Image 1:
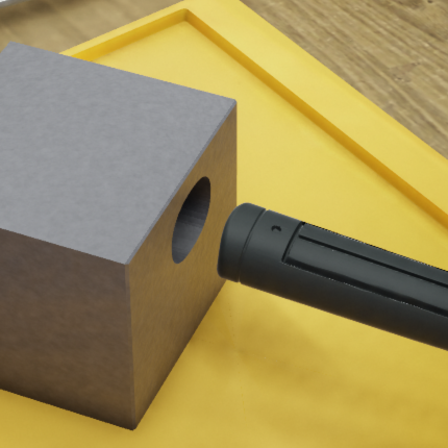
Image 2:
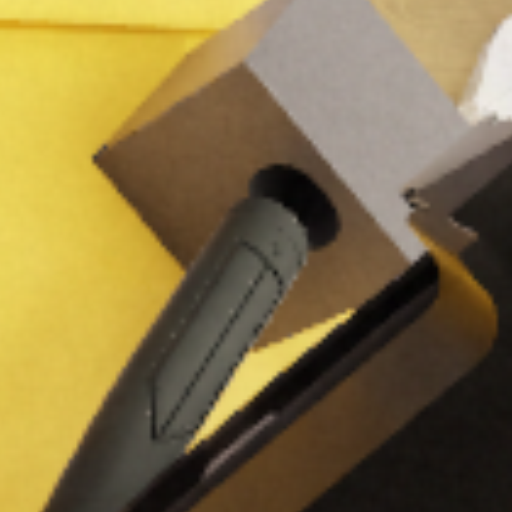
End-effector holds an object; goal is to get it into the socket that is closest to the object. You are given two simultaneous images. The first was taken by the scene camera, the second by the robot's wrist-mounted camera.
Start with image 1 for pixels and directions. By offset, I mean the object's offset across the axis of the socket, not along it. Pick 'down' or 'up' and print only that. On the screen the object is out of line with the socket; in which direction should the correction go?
up

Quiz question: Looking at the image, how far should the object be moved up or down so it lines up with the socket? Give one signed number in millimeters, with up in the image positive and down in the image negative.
+1.5 mm

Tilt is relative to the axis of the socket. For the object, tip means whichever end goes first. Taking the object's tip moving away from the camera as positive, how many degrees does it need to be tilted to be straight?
6°

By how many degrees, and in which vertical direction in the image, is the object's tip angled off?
3° up

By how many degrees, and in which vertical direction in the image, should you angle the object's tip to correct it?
3° down

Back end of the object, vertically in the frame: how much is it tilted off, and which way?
3°, down
